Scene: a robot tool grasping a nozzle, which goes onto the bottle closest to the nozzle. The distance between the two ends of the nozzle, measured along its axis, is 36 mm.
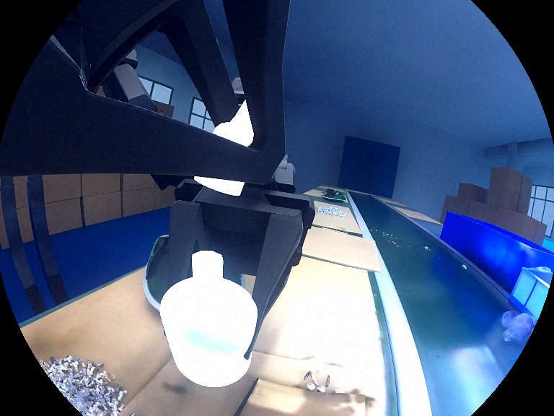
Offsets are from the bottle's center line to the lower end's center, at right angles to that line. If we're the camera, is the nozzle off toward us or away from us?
toward us

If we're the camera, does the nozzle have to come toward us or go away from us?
away from us

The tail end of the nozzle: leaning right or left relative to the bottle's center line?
Right

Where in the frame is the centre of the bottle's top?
[207, 257]

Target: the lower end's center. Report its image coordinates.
[217, 186]

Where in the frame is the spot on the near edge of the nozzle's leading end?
[217, 190]

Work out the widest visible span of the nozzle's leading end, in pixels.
49 px

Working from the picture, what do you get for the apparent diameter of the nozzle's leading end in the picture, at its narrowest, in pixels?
7 px

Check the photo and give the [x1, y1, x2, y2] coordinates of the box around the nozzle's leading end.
[193, 177, 239, 195]

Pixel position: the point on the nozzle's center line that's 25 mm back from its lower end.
[244, 118]

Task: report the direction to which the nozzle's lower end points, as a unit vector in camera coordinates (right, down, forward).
[-0.38, 0.91, 0.14]

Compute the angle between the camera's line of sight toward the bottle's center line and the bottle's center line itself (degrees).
61.5°

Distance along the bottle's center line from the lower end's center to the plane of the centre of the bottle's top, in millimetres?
28.7 mm

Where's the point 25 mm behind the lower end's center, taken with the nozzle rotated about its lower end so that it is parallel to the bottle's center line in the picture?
[227, 114]

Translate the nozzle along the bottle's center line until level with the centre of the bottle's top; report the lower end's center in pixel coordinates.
[212, 260]
